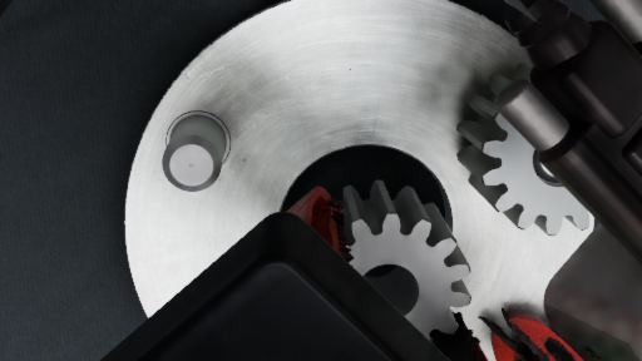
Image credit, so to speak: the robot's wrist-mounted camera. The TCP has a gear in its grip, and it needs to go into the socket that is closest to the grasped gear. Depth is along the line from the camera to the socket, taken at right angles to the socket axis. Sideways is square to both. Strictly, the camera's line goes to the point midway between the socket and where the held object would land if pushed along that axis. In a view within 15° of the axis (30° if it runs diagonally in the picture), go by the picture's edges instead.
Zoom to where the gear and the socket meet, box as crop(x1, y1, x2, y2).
crop(250, 30, 540, 320)
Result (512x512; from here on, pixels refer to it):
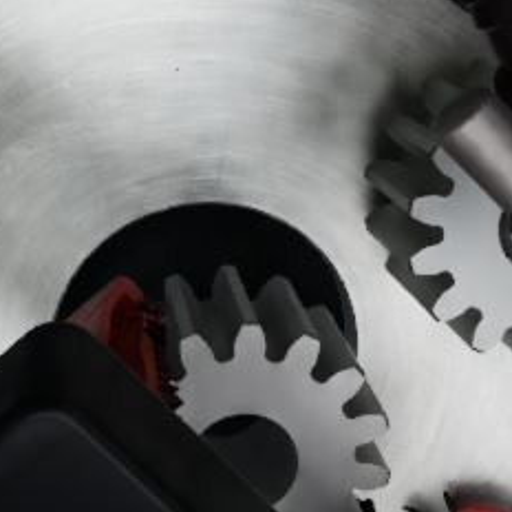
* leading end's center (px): (220, 392)
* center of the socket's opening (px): (204, 355)
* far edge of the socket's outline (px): (258, 484)
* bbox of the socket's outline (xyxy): [51, 205, 354, 495]
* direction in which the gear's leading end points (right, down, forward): [-0.06, -0.30, 0.95]
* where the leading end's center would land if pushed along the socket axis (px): (211, 370)

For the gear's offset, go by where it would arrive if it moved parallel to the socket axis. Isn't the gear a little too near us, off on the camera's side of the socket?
No

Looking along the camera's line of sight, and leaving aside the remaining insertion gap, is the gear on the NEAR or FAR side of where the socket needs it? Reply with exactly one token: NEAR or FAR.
FAR

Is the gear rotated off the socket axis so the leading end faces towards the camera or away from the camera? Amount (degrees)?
towards, 1°

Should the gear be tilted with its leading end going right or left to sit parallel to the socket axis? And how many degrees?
left, 2°

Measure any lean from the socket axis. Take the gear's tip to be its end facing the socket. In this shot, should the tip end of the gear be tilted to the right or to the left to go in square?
It should be tilted to the left.
